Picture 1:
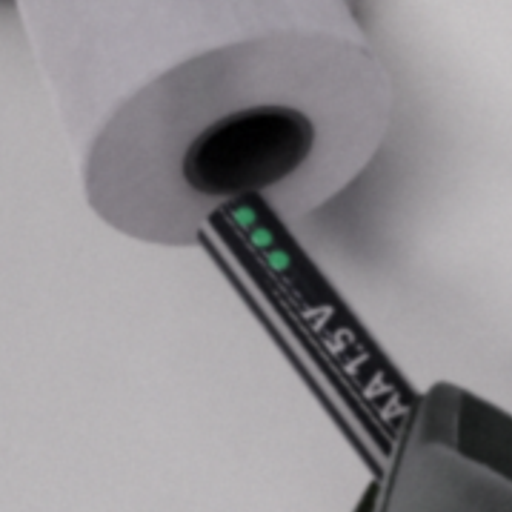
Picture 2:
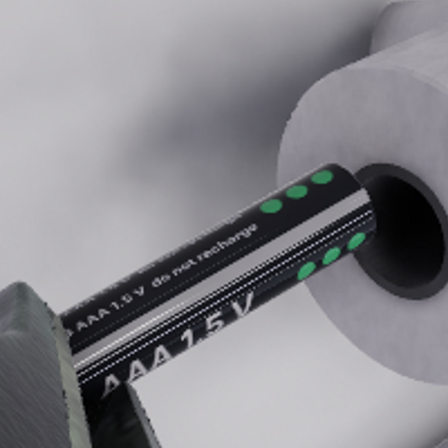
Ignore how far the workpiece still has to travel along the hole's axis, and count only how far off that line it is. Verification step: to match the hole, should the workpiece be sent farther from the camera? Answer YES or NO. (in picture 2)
YES

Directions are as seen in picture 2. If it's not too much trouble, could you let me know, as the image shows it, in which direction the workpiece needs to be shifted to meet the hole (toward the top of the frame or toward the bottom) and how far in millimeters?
Toward the bottom of the frame, 5.8 mm

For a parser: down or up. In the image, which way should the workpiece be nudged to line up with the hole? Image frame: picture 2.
down

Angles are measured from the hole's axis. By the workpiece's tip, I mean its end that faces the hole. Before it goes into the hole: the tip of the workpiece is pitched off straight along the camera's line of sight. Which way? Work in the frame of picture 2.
Toward the lens

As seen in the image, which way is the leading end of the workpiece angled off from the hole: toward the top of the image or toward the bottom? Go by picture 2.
top

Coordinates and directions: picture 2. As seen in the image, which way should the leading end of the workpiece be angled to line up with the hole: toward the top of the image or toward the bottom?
bottom

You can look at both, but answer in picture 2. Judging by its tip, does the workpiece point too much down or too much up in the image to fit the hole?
up
